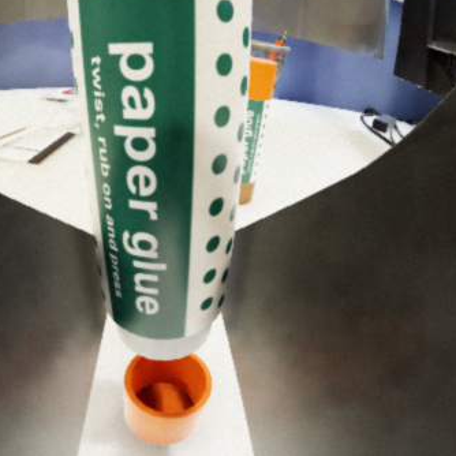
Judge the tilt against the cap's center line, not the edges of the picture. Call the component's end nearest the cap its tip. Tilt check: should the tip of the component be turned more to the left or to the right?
left
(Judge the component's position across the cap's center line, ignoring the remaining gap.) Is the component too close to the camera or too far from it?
Too close
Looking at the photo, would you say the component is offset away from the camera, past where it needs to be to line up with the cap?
No
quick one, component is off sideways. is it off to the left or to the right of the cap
to the left
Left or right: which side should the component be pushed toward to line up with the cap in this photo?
right
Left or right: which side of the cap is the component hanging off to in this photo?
left
